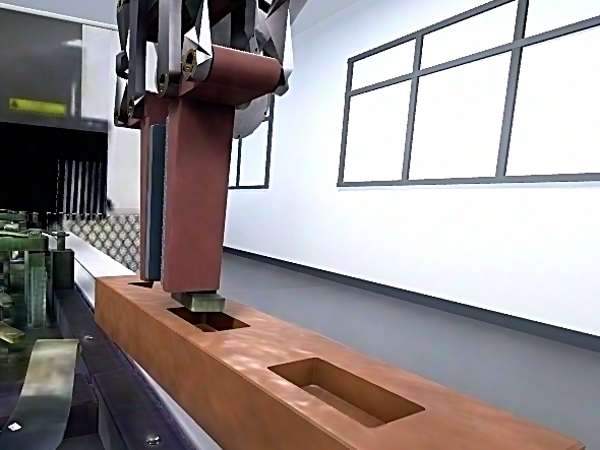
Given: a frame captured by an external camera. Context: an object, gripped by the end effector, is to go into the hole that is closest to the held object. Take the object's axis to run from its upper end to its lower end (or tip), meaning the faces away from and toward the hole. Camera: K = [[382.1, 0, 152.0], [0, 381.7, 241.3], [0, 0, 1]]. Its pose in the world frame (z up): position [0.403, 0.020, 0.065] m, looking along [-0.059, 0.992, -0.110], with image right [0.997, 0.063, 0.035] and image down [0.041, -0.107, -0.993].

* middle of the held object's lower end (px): (196, 303)
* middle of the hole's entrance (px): (206, 316)
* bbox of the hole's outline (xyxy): [165, 304, 252, 332]
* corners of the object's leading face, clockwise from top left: (170, 296), (199, 297), (225, 311), (192, 311)
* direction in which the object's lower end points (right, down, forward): [-0.08, 0.99, 0.06]
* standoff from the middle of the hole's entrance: 3.4 mm
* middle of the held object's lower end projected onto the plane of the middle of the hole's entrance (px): (195, 312)
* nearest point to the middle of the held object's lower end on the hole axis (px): (206, 308)

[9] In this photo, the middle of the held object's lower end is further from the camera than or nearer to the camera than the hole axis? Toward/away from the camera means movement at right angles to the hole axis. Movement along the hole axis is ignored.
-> further

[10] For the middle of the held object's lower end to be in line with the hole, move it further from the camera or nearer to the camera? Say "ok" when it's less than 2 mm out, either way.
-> nearer

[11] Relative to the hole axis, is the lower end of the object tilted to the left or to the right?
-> left

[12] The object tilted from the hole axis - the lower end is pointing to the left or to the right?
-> left

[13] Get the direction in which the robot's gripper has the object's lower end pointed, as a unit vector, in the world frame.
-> [-0.04, -0.05, -1.00]

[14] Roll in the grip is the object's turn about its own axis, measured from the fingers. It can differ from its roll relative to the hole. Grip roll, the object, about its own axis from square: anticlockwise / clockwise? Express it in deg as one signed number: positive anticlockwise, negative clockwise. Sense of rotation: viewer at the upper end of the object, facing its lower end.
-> -6.2

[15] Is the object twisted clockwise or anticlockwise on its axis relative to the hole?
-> clockwise

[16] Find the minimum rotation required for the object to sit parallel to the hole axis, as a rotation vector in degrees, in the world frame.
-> [3, -2, 0]

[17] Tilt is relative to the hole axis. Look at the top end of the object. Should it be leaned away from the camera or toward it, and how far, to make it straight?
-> Toward the camera, 3.0 degrees

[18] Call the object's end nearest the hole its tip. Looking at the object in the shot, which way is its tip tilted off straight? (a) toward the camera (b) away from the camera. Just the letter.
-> a

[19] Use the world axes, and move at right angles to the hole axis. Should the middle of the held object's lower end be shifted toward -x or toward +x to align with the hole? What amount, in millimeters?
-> +x, 3.6 mm

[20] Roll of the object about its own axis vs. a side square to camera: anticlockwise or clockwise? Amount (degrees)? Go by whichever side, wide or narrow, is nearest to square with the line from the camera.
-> anticlockwise, 23.9°

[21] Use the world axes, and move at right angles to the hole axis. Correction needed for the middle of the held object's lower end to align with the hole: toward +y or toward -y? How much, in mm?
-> -y, 5.2 mm

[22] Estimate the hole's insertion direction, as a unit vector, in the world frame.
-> [0.00, 0.00, -1.00]
